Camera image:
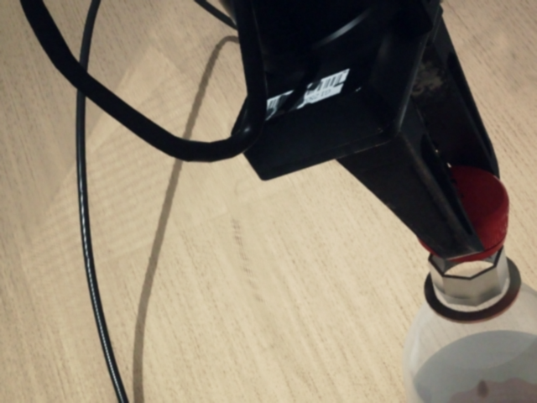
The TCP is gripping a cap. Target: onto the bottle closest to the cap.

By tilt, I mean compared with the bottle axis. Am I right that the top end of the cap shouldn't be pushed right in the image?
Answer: Yes

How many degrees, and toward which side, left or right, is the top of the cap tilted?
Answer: 12 degrees, right

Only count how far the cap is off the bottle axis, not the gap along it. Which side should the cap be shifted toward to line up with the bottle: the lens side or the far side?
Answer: the lens side

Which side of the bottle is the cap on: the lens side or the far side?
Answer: the far side
